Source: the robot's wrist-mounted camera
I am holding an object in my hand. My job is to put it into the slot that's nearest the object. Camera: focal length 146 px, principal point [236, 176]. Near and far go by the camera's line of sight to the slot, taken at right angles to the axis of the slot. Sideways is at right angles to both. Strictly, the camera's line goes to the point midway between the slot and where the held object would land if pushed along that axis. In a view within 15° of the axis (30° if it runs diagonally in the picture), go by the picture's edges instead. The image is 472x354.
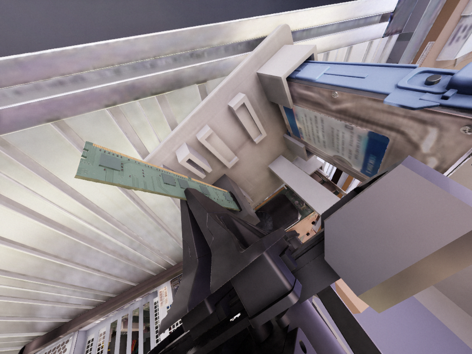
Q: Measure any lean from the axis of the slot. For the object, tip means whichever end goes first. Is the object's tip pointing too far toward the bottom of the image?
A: No
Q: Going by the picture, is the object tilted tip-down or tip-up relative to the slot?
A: tip-up
